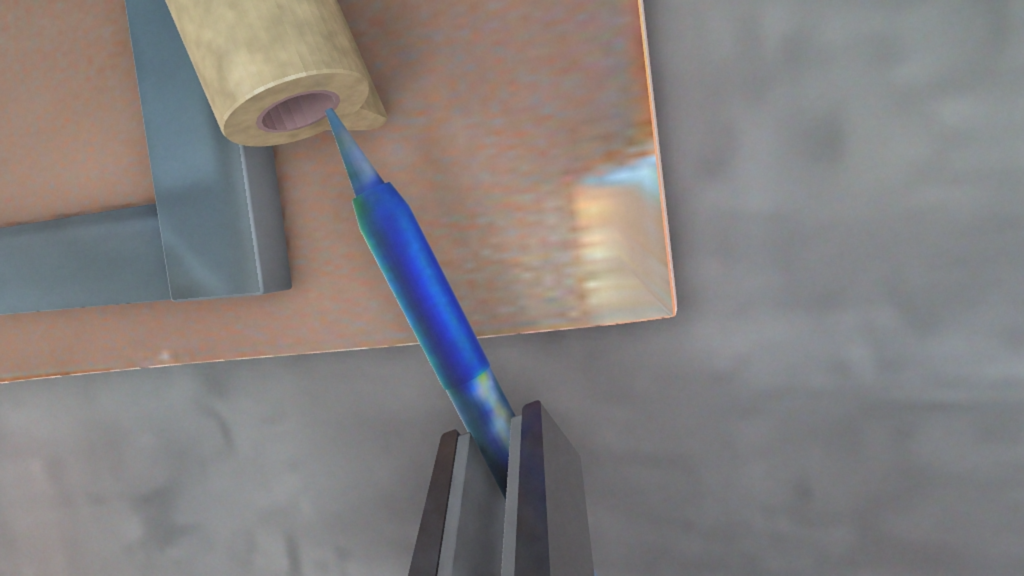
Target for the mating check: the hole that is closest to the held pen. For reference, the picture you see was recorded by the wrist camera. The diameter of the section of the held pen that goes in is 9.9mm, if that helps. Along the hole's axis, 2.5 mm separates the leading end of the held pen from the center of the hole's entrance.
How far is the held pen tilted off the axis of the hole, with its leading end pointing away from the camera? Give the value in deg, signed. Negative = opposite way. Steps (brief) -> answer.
If it were straight, the held pen would be seen about 68° from end-on
It's seen about 76° from end-on
Its back end leans 76 - 68 = 8° away from the camera, so its leading end points toward the camera
So: -8
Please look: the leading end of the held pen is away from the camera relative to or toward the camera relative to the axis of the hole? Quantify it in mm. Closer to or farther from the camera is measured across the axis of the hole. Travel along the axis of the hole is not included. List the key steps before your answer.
Leading end at (328, 109), hole at (299, 112)
Gap along the axis ≈ 2.5 mm
Pushed straight in, it lands at (323, 98)
Its miss has a component of 4.8 px toward the camera
Scale that way ≈ 1.98 px/mm
Offset = 4.8 / 1.98 = 2.4 mm
So: Toward, 2.4 mm
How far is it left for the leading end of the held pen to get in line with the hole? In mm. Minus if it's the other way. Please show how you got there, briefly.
Leading end at (328, 109), hole at (299, 112)
Gap along the axis ≈ 2.5 mm
Pushed straight in, it lands at (323, 98)
Its miss has a component of 28.1 px right
Scale that way ≈ 4.94 px/mm
Offset = 28.1 / 4.94 = 5.7 mm
So: 5.7
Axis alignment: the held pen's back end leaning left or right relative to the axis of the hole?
Right
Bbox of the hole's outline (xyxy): [262, 93, 334, 130]
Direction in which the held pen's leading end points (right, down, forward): [-0.44, -0.89, -0.12]
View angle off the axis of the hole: 68 degrees
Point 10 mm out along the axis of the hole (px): (318, 156)
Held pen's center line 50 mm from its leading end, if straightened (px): (425, 333)
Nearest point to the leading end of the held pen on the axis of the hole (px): (303, 123)
